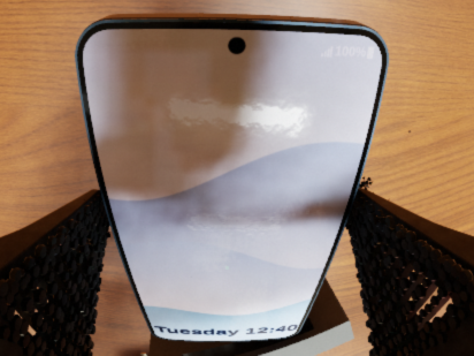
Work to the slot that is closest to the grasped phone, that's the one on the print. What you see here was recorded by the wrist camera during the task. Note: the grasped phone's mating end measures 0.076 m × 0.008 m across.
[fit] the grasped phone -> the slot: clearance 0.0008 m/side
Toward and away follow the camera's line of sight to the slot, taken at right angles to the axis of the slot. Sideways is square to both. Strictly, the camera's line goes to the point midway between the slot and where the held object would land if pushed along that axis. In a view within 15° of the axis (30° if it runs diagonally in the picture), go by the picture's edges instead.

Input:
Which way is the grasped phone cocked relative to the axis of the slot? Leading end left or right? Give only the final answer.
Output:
Left

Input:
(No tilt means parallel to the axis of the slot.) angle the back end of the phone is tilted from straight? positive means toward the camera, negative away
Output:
+20°

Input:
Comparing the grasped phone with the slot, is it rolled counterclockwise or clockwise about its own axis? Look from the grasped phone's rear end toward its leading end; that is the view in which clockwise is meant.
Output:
Clockwise
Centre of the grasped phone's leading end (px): [225, 336]
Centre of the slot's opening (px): [245, 346]
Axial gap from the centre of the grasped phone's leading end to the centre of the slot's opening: 15.1 mm
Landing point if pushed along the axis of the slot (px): [235, 347]
